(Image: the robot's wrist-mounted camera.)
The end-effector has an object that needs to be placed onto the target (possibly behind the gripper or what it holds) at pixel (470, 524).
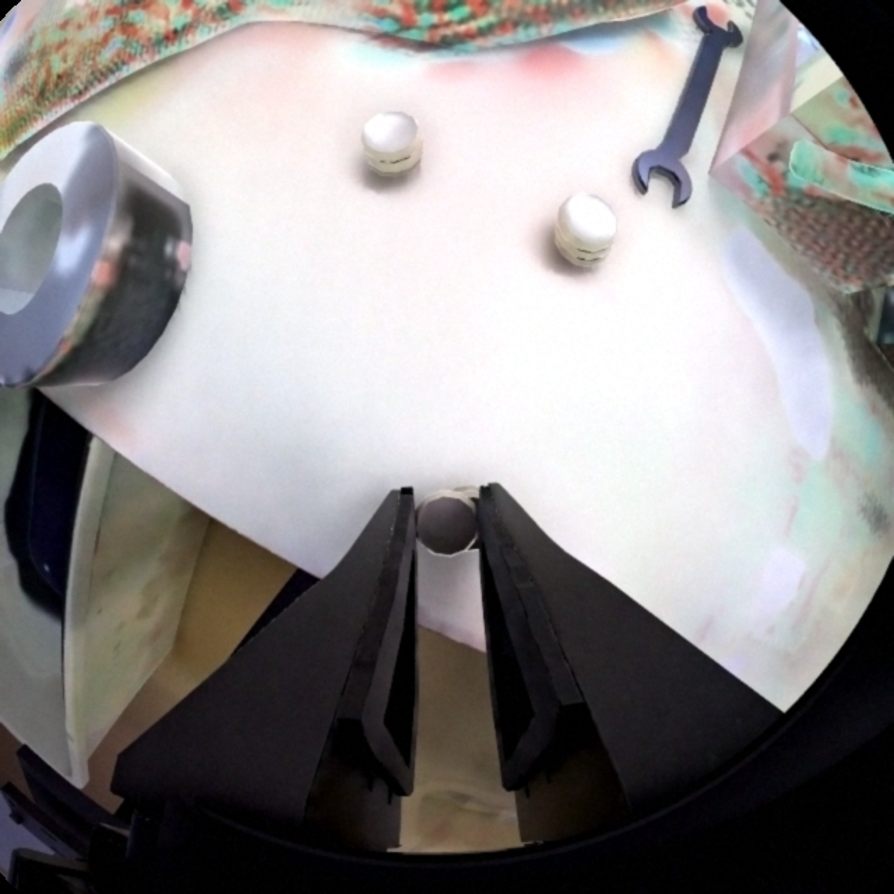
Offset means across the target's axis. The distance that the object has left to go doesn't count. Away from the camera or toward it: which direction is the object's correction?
Away from the camera.
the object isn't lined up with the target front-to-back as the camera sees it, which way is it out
forward, toward the camera
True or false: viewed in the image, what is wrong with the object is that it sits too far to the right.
False
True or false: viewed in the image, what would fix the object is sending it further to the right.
True
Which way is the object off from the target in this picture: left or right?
left
